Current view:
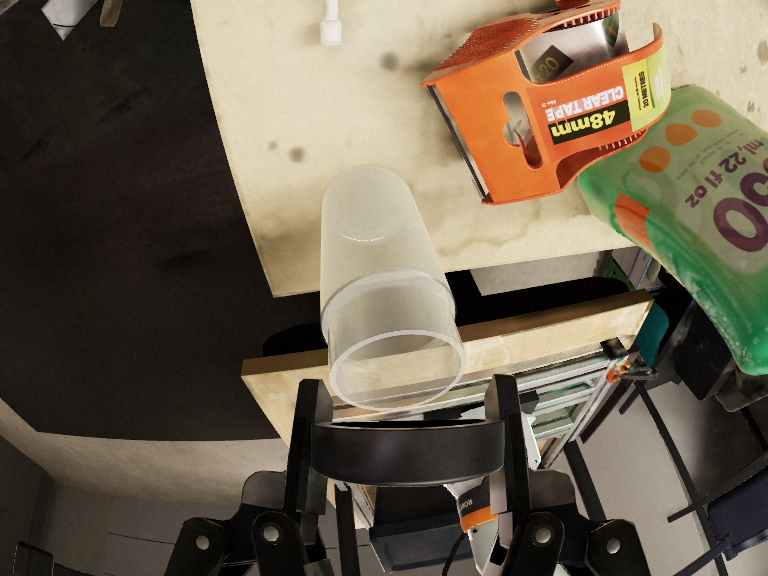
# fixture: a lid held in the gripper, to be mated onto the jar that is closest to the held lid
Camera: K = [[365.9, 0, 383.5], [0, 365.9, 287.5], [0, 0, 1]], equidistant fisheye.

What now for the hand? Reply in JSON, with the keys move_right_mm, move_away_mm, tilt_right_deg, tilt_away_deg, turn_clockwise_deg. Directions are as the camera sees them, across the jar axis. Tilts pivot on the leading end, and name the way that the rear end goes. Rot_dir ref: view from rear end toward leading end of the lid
{"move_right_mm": 0.2, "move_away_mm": 0.5, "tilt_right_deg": 10, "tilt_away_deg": -29, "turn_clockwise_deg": 0}
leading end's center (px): (407, 423)
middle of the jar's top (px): (399, 376)
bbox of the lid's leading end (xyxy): [311, 418, 504, 429]
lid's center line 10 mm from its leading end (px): (408, 460)
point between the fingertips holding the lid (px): (408, 381)
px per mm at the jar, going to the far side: 1.9
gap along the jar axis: 16.1 mm
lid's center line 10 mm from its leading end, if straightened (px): (414, 457)
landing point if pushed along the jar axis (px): (398, 375)
